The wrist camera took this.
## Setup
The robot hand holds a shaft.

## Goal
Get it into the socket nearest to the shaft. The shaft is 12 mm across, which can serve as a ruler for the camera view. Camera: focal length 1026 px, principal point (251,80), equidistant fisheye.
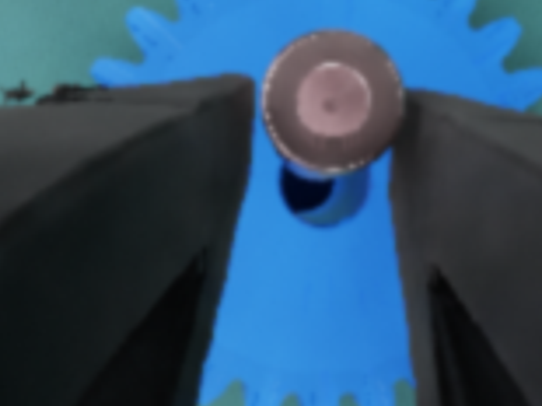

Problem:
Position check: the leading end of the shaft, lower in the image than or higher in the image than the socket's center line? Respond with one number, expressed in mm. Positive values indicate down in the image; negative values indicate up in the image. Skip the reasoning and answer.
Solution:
-6.4

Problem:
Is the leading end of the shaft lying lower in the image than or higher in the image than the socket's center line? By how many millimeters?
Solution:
higher, 6.4 mm
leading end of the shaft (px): (319,133)
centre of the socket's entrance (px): (325,180)
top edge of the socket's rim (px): (325,136)
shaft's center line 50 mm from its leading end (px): (333,100)
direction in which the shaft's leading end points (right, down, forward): [0.04, 0.10, 0.99]

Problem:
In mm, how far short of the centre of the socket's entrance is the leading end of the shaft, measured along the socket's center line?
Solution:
Unclear when looking along the axis: roughly 13 to 30 mm. A look from the side would help.
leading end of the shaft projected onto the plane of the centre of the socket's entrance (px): (301,139)
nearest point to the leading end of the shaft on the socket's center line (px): (347,182)
